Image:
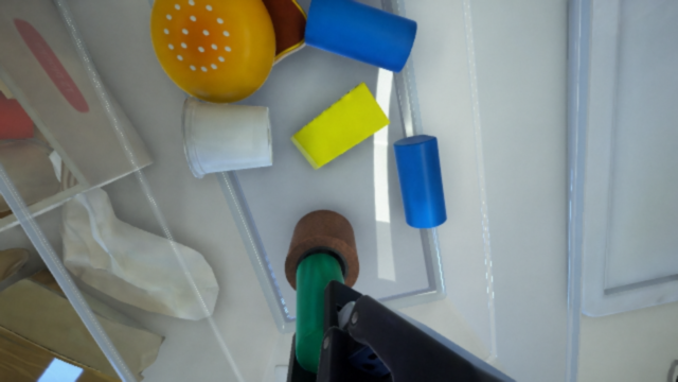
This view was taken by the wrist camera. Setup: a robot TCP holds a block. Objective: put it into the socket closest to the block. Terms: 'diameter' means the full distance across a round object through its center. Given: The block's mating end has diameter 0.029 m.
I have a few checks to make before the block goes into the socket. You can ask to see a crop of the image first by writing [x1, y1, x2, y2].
[250, 240, 370, 360]
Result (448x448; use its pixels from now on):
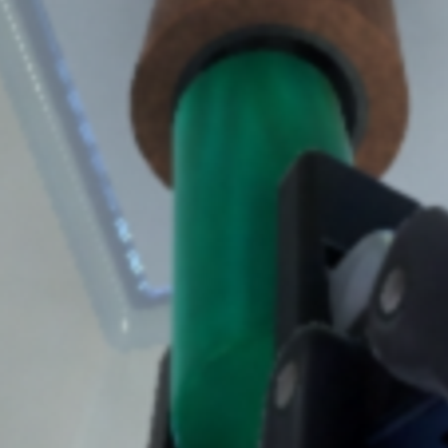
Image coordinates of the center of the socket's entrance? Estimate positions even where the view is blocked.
[269, 112]
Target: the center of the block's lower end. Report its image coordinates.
[257, 121]
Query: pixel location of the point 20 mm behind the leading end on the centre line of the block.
[265, 197]
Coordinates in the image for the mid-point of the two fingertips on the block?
[290, 276]
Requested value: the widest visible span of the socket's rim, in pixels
174 px
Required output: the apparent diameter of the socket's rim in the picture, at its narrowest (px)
151 px
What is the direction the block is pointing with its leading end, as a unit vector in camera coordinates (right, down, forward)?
[-0.12, -0.33, 0.94]
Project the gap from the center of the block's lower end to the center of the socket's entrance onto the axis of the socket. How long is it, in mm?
2.9 mm
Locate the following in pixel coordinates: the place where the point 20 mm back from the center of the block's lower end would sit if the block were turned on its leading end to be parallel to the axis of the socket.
[252, 196]
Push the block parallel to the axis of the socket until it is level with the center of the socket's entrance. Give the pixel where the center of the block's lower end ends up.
[258, 111]
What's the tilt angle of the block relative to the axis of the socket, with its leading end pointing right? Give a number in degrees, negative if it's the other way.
-6
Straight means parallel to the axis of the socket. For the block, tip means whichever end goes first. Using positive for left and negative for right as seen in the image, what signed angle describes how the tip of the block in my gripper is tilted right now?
6°
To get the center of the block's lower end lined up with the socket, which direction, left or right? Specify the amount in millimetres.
right, 2.0 mm
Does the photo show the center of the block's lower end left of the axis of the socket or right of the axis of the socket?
left
